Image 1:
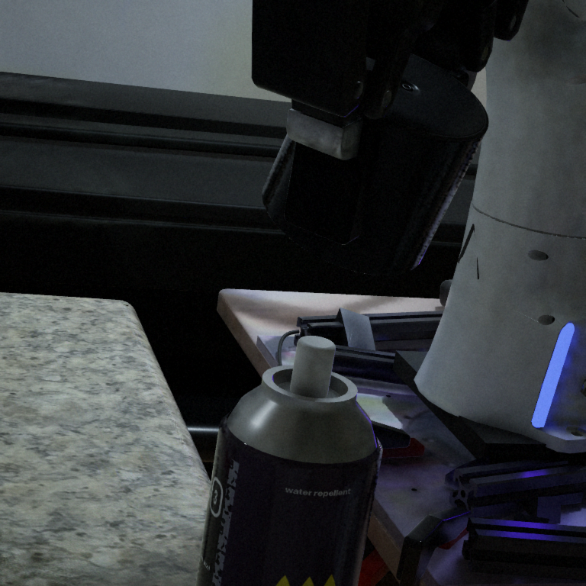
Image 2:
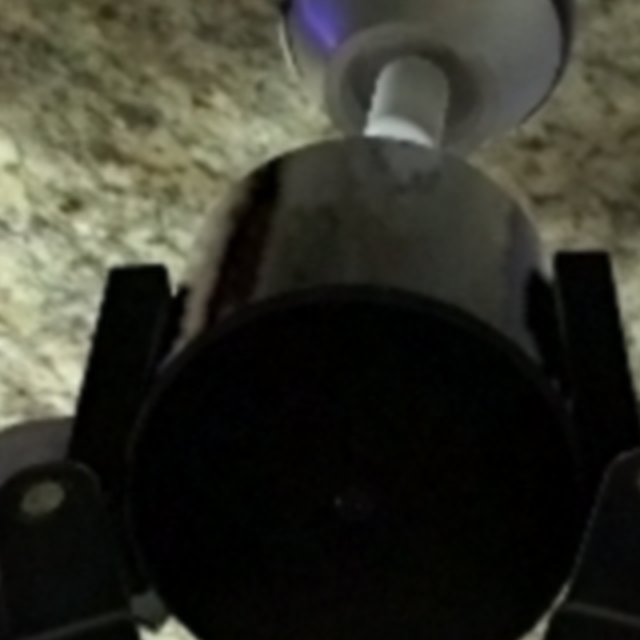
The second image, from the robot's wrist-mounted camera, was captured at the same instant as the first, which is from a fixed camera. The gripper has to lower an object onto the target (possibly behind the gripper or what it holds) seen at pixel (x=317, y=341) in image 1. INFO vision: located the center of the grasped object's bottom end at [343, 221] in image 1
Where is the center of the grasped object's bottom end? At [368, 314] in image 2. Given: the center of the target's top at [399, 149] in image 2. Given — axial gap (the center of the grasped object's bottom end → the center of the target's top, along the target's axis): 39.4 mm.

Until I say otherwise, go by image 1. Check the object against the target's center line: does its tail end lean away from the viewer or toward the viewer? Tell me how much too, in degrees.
15° toward
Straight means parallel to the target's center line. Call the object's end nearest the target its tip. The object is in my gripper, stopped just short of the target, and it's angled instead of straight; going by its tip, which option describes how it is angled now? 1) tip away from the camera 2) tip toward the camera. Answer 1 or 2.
1
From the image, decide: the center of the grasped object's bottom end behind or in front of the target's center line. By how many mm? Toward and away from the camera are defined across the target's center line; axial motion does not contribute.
2.0 mm in front
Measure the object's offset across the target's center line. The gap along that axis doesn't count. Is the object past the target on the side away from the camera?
No
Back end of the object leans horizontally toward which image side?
Right
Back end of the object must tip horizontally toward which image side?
Left
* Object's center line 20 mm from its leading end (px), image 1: [369, 166]
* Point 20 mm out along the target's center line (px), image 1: [327, 279]
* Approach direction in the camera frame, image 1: [-0.15, 0.94, 0.30]
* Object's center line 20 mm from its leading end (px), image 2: [363, 383]
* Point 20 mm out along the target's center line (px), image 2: [381, 233]
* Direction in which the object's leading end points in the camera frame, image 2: [0.04, -0.32, 0.95]
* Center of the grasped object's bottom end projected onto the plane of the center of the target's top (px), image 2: [405, 137]
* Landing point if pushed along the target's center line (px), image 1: [322, 344]
